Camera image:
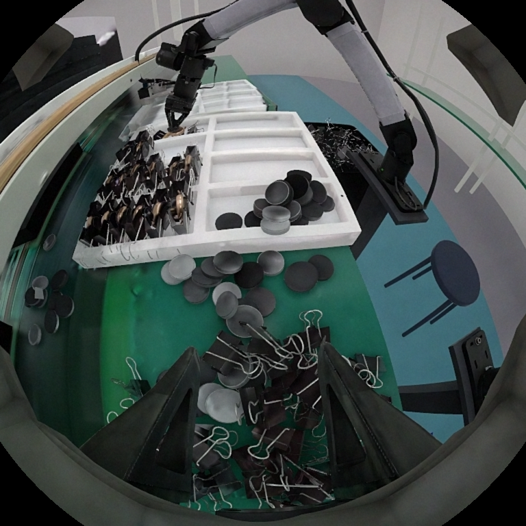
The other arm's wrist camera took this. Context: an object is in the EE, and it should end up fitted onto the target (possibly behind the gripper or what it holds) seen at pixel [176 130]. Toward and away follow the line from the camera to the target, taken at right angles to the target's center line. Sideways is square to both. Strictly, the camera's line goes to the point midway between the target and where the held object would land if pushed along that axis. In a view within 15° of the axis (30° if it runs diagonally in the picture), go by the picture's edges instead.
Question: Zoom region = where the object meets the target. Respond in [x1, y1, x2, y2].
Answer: [120, 70, 220, 170]
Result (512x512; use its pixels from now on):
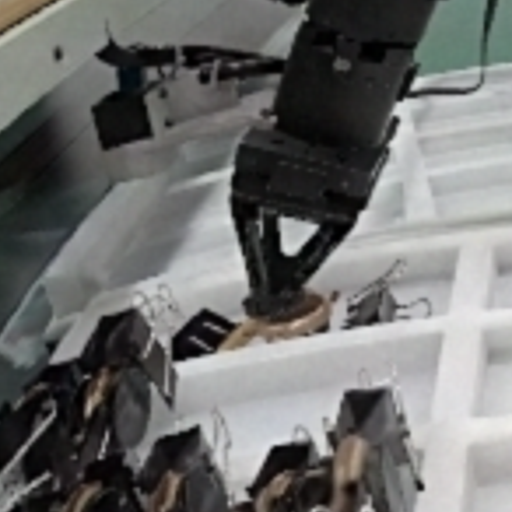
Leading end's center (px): (276,304)
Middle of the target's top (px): (291,309)
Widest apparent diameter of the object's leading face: 65 px
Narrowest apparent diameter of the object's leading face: 22 px
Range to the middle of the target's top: 62.5 cm
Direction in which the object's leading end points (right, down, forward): [-0.02, 0.50, 0.87]
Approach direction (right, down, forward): [-0.02, 0.50, 0.87]
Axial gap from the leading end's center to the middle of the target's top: 2.0 mm
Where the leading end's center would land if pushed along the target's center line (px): (277,308)
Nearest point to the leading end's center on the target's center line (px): (290,306)
